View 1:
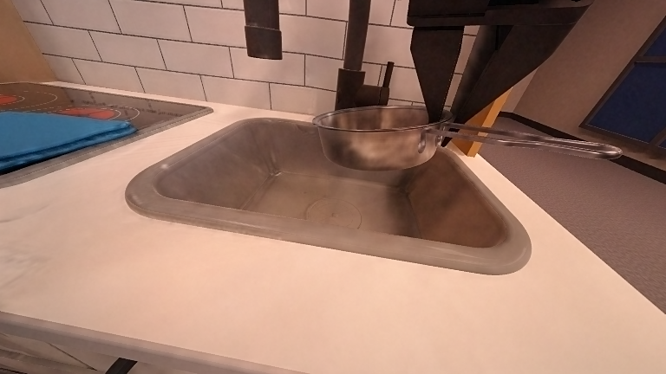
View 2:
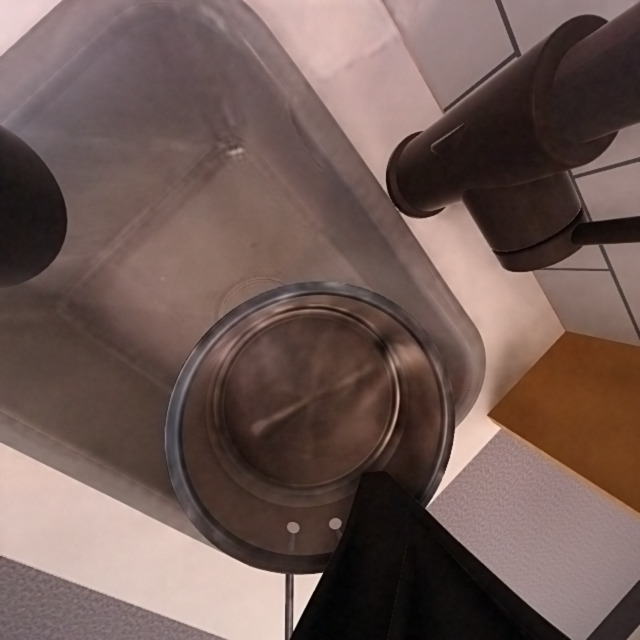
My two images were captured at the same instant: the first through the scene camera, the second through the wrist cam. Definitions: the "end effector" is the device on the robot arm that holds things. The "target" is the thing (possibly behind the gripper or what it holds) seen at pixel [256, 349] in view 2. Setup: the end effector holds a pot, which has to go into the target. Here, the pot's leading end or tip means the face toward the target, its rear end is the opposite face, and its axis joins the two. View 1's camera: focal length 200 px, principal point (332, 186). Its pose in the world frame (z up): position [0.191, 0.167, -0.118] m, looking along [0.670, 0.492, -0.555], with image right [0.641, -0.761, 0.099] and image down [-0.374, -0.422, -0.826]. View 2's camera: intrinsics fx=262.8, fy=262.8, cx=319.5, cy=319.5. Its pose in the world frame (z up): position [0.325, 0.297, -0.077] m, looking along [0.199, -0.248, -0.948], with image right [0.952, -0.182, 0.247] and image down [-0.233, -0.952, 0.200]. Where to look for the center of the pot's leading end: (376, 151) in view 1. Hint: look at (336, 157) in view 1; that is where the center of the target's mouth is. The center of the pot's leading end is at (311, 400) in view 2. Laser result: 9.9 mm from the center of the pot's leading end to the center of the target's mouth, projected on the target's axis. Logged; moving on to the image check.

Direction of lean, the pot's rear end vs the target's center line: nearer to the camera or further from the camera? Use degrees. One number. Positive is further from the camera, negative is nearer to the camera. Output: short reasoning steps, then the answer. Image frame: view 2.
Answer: If it were straight, the pot would be seen about 31° from end-on
It's seen about 20° from end-on
Its rear end leans 31 - 20 = 11° nearer to the camera, so its leading end points further from the camera
Answer: -11
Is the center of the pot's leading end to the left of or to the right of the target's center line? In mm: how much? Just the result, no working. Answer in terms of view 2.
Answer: 16.8 mm right
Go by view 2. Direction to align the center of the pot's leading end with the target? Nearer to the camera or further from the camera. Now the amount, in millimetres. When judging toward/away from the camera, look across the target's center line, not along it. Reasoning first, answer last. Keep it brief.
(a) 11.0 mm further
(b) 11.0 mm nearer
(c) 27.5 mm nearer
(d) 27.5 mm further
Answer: View 2: leading end at (311, 400), target at (256, 349)
View 1: leading end at (376, 151), target at (336, 157)
Let g be the gap along the axis, d the offset away from view 2's camera, and s the offset to the right in view 2
s ≈ 16.8 mm
In view 2 it looks 25.0 mm out along the axis: 0.31 g + 0.93 d - 0.22 s = 25.0
In view 1 it looks 8.5 mm out along the axis: 0.9 g - 0.24 d + 0.36 s = 8.5
Solving: g = 10.1 mm, d = 27.5 mm
Answer: c
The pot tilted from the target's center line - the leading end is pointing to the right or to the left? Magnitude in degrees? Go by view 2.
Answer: 2 deg right
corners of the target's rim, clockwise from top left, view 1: (119, 190), (254, 116), (438, 141), (541, 259)
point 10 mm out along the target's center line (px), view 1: (337, 146)
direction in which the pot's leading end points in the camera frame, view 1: [0.08, 0.88, 0.47]
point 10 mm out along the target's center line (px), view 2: (257, 356)
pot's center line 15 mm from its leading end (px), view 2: (316, 413)
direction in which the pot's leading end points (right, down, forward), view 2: [-0.17, -0.02, 0.99]
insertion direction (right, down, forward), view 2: [-0.25, -0.20, 0.95]
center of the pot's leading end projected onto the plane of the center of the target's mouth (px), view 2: (307, 390)
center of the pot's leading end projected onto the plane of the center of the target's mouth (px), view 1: (373, 162)
